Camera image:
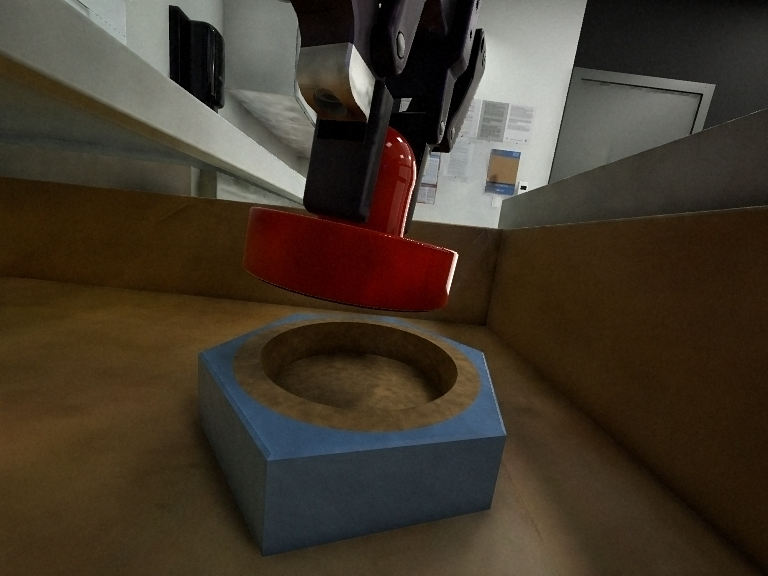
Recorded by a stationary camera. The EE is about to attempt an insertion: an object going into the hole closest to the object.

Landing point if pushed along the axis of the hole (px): (343, 349)
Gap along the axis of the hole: 27.5 mm
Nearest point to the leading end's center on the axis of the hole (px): (369, 285)
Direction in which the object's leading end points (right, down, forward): [-0.21, 0.96, 0.16]

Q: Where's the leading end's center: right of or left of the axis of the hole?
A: Left

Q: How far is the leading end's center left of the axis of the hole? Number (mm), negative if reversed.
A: 7.7
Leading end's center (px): (349, 282)
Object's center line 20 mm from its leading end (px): (360, 231)
